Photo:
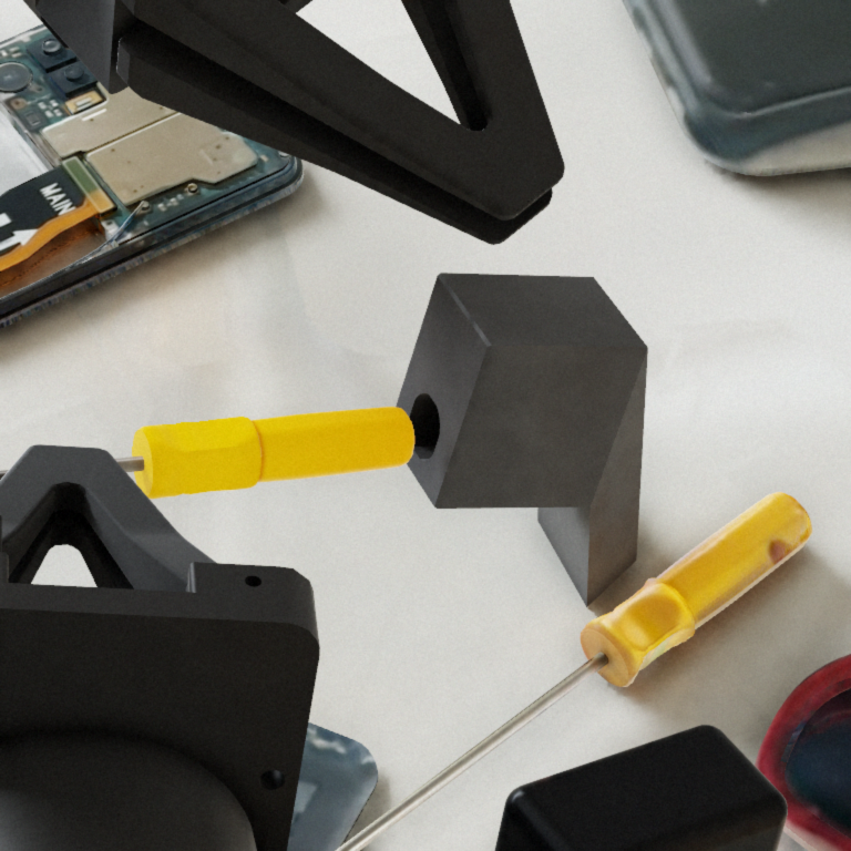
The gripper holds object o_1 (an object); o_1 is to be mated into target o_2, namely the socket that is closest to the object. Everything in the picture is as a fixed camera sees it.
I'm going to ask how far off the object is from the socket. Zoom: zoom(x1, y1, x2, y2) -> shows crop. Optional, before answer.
zoom(220, 310, 550, 640)
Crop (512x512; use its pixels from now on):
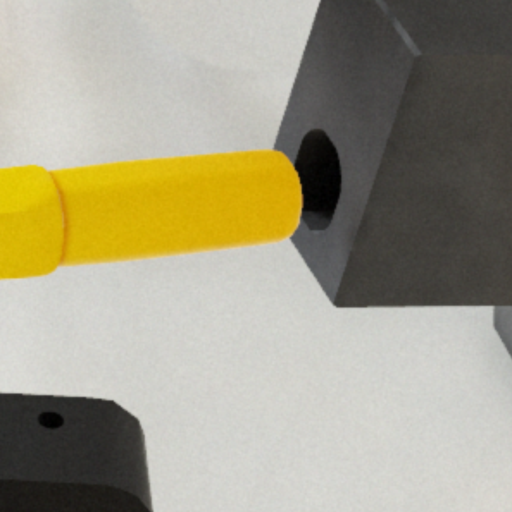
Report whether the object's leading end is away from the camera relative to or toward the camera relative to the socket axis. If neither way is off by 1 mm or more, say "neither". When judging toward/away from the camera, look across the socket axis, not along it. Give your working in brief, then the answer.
Leading end at [290, 194], socket at [316, 180]
Gap along the axis ≈ 7.6 mm
Pushed straight in, it lands at [347, 194]
Its miss has a component of 30.3 px toward the camera
Scale that way ≈ 3.87 px/mm
Offset = 30.3 / 3.87 = 7.8 mm
So: toward
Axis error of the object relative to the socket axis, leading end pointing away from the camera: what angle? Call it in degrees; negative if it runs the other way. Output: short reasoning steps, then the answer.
If it were straight, the object would be seen about 63° from end-on
It's seen about 68° from end-on
Its back end leans 68 - 63 = 5° away from the camera, so its leading end points toward the camera
So: -5
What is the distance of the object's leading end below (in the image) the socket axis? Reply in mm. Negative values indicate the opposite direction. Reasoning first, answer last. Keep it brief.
Leading end at [290, 194], socket at [316, 180]
Gap along the axis ≈ 7.6 mm
Pushed straight in, it lands at [347, 194]
Its miss has a component of 13.6 px down in the image
Scale that way ≈ 8.29 px/mm
Offset = 13.6 / 8.29 = 1.6 mm
So: 1.6
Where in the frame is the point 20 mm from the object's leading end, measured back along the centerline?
[132, 211]
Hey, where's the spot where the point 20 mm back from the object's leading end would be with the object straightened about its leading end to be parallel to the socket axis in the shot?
[138, 194]
